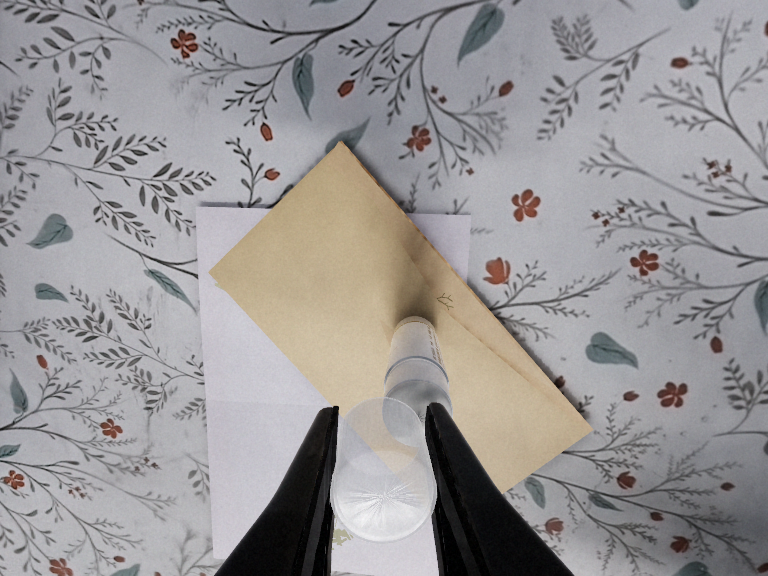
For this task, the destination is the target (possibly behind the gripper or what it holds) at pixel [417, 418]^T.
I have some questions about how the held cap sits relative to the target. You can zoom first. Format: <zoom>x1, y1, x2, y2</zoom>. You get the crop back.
<zoom>280, 350, 480, 550</zoom>
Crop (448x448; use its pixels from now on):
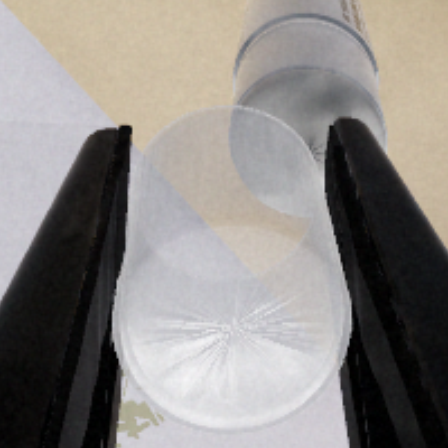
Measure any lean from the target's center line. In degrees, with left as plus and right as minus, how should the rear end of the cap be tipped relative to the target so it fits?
+7°
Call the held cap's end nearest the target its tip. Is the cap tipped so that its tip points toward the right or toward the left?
Its tip points toward the left.
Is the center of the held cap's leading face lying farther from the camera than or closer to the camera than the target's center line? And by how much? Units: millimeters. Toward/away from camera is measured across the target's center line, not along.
3.2 mm farther
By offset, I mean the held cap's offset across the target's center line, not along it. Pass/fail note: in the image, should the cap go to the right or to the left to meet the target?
To the right
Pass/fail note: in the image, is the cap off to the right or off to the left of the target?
Off to the left
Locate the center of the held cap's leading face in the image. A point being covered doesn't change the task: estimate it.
[226, 195]
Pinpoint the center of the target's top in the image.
[307, 154]
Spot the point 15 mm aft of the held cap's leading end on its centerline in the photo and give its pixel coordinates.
[229, 267]
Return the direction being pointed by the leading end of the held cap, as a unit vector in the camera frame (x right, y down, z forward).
[-0.04, -0.13, 0.99]
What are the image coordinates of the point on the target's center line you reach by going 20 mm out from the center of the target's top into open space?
[310, 242]
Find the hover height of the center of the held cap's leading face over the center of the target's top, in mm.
6.8
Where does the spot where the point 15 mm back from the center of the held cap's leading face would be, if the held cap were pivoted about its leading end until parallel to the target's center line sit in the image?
[215, 268]
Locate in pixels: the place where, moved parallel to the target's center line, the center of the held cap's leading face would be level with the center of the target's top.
[230, 168]
